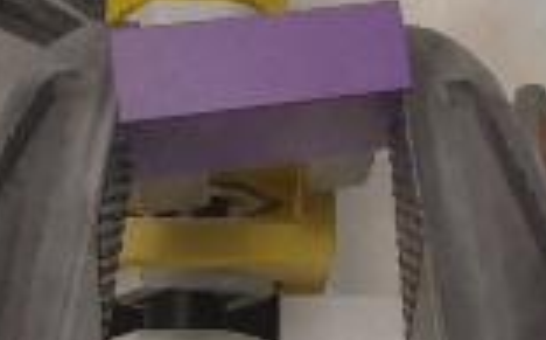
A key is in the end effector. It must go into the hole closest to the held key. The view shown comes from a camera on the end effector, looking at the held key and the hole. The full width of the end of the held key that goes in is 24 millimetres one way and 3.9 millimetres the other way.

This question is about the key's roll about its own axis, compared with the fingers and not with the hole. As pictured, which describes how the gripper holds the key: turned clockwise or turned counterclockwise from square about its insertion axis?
It's held turned counterclockwise from square.
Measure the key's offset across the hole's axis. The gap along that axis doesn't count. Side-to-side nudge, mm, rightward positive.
-6.9 mm
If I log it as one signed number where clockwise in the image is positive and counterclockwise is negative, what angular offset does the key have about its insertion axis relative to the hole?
-7.9°
